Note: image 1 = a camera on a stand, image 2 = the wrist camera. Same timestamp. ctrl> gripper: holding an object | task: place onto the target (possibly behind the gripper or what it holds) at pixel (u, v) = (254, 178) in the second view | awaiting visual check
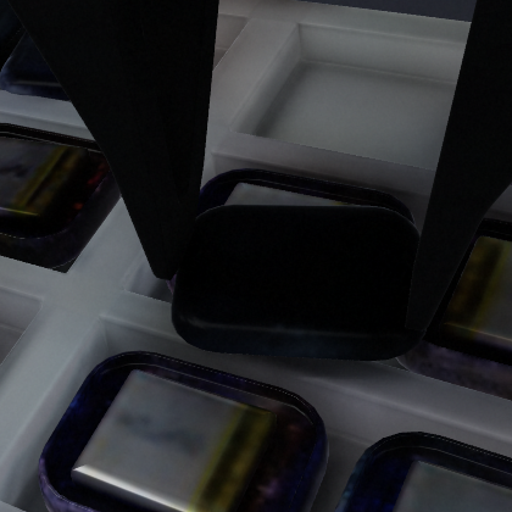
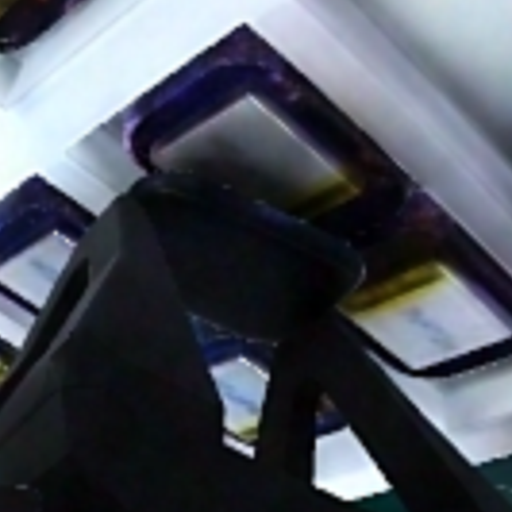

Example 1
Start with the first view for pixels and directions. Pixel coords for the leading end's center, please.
(296, 279)
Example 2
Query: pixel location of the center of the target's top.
(279, 230)
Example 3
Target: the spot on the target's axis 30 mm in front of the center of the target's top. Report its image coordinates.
(275, 115)
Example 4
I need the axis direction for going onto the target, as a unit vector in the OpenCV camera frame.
[0.21, 0.70, 0.68]
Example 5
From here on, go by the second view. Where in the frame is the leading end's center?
(225, 260)
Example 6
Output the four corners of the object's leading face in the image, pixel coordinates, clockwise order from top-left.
(152, 153), (386, 258), (284, 346), (78, 262)
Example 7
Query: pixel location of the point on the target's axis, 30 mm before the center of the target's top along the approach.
(226, 316)
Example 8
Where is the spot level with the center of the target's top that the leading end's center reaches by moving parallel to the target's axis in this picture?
(229, 241)
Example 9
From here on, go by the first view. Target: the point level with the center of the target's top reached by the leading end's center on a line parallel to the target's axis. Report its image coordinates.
(296, 295)
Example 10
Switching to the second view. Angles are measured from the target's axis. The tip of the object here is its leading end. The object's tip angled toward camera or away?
toward
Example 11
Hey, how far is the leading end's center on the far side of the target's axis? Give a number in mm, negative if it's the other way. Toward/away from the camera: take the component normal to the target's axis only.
19.0
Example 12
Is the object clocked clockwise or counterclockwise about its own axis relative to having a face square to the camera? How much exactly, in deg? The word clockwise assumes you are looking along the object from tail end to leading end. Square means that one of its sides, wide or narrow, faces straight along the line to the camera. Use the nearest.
clockwise, 19°
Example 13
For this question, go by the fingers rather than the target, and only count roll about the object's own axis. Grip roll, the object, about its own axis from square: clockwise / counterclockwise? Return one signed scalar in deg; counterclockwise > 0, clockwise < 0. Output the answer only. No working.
11
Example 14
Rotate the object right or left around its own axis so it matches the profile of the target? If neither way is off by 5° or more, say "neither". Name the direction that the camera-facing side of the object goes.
right
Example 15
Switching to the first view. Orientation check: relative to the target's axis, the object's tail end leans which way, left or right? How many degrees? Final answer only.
right, 1°
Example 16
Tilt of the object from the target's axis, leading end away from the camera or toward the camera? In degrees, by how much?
away, 2°
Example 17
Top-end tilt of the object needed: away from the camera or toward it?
The top end needs tilting 2° away from the camera.
